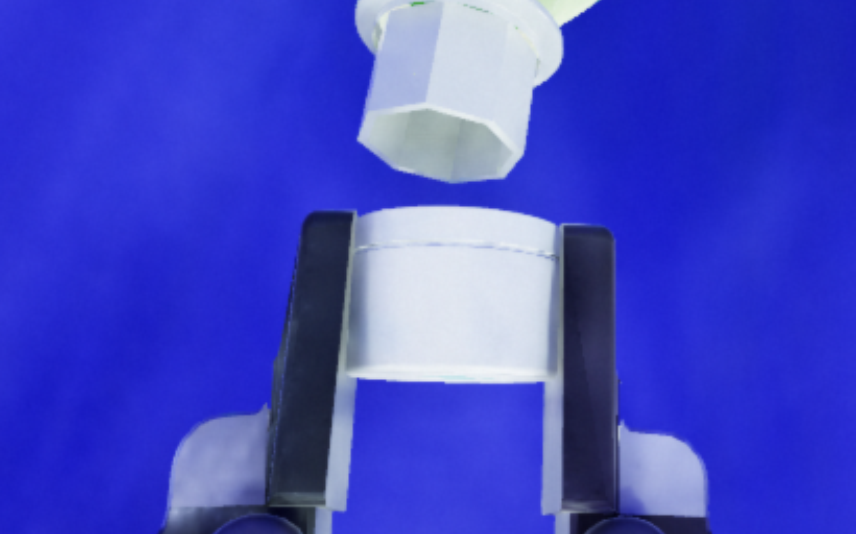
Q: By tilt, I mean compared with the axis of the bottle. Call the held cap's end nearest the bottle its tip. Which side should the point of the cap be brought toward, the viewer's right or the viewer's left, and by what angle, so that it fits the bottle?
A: The viewer's right, 7°
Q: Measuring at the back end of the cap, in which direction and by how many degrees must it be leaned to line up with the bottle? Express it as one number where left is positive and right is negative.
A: +7°
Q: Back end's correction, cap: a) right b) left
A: b
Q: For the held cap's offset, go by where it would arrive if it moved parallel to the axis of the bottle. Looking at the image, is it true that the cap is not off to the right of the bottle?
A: No
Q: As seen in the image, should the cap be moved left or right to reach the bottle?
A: Left
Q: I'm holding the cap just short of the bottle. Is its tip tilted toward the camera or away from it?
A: Toward the camera.
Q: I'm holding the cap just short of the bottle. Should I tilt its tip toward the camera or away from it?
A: Away from the camera.
